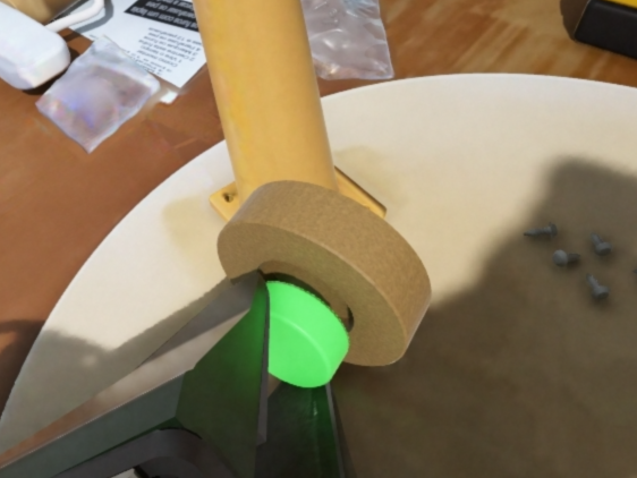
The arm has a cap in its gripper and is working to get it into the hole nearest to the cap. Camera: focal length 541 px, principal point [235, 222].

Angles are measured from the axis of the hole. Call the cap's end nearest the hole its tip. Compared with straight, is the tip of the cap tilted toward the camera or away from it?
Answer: The tip is tilted 8° away from the camera.
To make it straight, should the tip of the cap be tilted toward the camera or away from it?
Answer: The tip should be tilted 8° toward the camera.
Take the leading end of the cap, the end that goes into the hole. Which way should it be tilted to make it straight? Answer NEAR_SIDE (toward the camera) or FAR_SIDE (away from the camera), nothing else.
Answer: NEAR_SIDE
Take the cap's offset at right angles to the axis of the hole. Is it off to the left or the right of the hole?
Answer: right
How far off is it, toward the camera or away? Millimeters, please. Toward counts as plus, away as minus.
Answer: +1.7 mm
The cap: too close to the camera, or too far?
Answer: Too close
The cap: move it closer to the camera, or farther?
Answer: Farther
